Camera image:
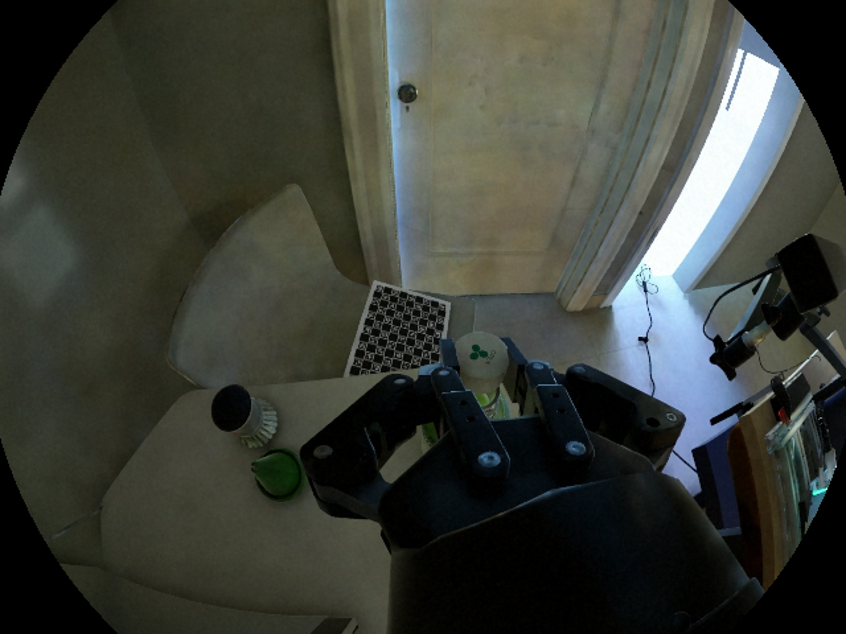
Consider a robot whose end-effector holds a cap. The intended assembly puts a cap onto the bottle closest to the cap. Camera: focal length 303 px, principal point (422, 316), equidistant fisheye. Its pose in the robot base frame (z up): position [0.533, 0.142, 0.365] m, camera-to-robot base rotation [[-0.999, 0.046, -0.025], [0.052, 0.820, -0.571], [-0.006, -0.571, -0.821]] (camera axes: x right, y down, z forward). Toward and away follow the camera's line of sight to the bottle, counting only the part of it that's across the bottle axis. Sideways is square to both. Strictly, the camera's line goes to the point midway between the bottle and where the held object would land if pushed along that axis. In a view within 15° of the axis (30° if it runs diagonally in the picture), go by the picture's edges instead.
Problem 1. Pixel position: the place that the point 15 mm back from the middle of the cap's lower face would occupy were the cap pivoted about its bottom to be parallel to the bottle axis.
(482, 358)
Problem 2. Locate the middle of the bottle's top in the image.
(478, 389)
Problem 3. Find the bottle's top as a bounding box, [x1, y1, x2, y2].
[456, 369, 499, 410]
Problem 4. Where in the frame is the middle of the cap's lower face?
(477, 371)
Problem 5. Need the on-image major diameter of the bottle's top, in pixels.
44 px
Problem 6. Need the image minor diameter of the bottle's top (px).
40 px
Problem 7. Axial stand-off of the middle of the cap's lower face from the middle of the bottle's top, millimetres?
6.1 mm
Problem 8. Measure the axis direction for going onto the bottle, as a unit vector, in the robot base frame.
[0.00, 0.00, -1.00]
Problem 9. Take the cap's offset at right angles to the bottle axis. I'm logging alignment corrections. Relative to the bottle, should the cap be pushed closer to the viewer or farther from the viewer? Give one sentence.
It should be pushed closer to the viewer.
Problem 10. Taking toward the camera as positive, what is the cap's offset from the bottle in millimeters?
-7.3 mm
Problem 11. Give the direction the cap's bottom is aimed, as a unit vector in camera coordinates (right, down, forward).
[0.02, 0.66, 0.75]
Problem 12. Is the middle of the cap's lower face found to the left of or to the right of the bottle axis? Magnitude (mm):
Left, 4.2 mm
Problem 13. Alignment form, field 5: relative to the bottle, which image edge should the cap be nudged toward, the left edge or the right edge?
Right edge
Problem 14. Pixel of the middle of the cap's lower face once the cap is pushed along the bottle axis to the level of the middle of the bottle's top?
(475, 375)
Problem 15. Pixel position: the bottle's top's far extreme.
(485, 370)
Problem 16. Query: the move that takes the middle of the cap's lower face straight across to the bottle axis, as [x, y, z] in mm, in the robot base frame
[-0.3, 8.4, 0.0]
